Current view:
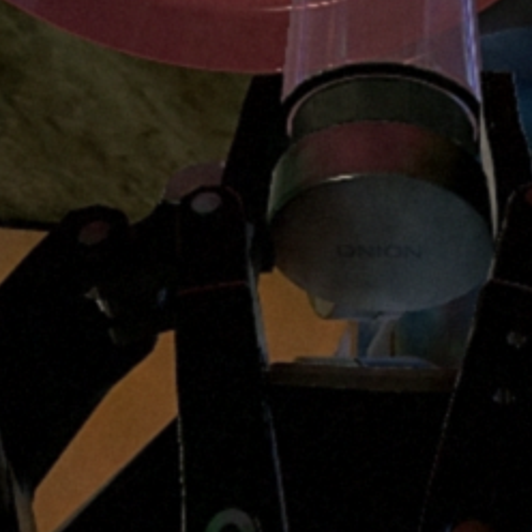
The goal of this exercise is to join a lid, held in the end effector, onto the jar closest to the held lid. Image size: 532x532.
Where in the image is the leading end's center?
[379, 195]
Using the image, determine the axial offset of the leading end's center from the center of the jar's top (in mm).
3.2 mm
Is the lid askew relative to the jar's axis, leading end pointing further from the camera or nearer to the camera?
further
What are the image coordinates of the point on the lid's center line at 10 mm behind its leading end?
[378, 237]
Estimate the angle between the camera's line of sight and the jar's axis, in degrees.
57°
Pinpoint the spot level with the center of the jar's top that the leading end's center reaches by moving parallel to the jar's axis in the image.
[379, 181]
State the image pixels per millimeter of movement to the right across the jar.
5.1
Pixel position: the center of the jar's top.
[380, 173]
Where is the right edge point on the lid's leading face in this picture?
[491, 200]
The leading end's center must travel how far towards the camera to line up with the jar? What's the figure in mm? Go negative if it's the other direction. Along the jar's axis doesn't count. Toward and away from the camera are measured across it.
3.1
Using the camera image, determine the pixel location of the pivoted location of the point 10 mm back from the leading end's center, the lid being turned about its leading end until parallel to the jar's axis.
[378, 241]
